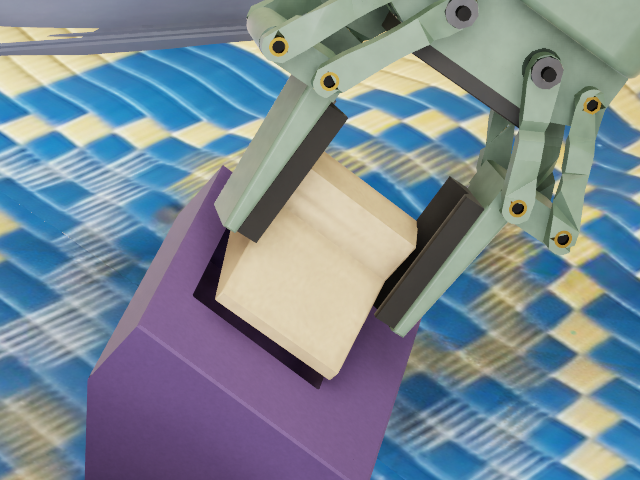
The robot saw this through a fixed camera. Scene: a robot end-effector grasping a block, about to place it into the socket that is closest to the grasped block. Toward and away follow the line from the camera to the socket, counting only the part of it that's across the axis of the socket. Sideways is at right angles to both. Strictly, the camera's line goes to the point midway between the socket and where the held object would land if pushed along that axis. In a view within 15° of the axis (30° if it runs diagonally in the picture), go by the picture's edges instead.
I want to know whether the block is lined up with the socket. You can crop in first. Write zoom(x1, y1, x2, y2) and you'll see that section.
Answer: zoom(40, 120, 360, 440)
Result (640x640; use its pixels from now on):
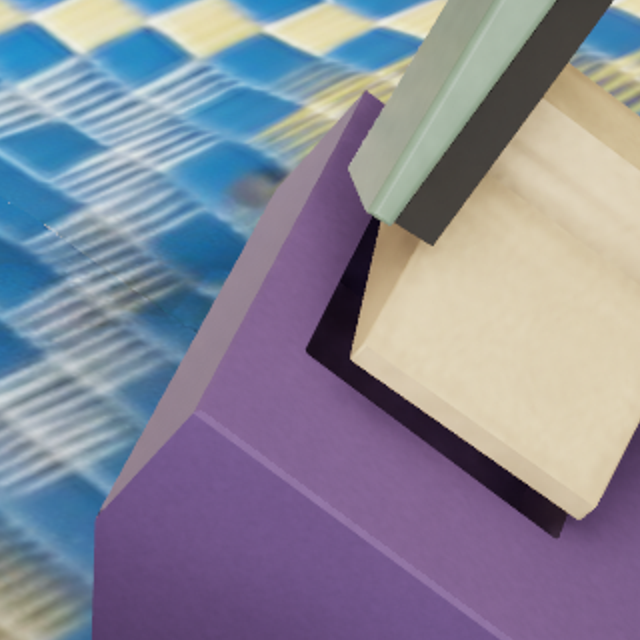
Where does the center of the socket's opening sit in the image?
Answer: (471, 356)
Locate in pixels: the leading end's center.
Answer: (482, 348)
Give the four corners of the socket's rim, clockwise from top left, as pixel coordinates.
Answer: (390, 181), (625, 360), (557, 540), (304, 351)
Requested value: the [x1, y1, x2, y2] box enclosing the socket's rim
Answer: [304, 181, 625, 540]
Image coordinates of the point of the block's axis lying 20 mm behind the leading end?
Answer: (561, 278)
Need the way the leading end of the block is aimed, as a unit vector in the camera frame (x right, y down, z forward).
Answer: [-0.64, 0.58, 0.50]
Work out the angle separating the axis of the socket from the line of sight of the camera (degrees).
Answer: 53.9
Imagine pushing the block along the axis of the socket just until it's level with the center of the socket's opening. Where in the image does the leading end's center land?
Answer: (473, 357)
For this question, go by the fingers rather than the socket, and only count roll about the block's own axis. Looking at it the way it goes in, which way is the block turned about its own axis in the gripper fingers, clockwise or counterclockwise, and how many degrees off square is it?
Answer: 3.8° clockwise
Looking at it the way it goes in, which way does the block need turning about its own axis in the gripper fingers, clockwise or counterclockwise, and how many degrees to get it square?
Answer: 3.8° counterclockwise
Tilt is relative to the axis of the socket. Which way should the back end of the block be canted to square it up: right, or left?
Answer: It should be canted left.
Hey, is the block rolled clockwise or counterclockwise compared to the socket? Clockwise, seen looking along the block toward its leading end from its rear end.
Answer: Counterclockwise
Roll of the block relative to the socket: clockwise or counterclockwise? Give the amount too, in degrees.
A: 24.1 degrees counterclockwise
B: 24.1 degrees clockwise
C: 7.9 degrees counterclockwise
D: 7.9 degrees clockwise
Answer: C
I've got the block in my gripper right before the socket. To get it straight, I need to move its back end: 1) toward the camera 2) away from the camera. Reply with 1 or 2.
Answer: 1
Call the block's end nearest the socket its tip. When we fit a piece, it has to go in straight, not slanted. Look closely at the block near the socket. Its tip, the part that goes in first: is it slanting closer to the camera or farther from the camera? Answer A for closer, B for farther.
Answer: A
